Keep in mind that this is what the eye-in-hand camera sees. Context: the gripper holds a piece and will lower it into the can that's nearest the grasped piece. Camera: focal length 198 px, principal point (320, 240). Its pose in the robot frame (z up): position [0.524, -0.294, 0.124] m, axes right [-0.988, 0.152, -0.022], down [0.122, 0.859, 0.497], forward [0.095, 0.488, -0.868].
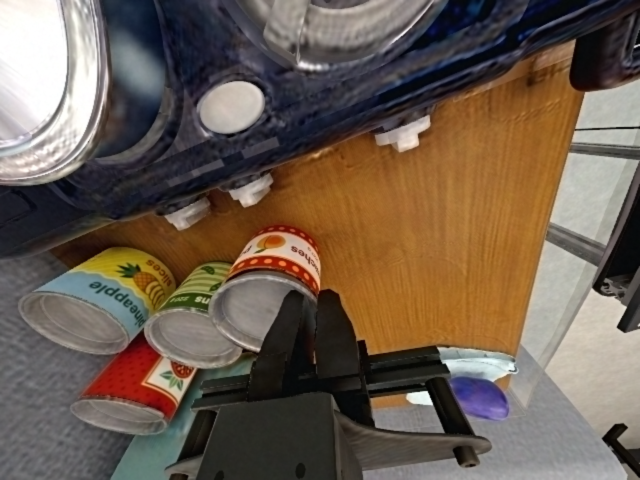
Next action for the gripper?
Shift the piece 1.4 mm to the left and 3.7 mm away from the viewer. Then push it straight in.

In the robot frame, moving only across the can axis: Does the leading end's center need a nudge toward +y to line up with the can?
yes

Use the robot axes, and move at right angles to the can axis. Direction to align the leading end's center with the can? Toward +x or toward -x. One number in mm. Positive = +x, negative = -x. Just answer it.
2.9

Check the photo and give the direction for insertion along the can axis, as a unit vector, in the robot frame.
[0.00, 0.00, -1.00]

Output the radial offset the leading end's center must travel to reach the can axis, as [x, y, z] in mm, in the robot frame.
[2.9, 2.7, 0.0]
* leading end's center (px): (270, 308)
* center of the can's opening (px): (269, 306)
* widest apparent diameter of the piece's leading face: 99 px
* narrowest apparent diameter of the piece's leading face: 67 px
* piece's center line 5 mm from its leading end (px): (268, 315)
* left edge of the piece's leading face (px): (221, 296)
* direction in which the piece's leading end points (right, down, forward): [0.01, -0.49, 0.87]
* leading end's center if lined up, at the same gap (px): (267, 312)
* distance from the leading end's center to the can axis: 4.0 mm
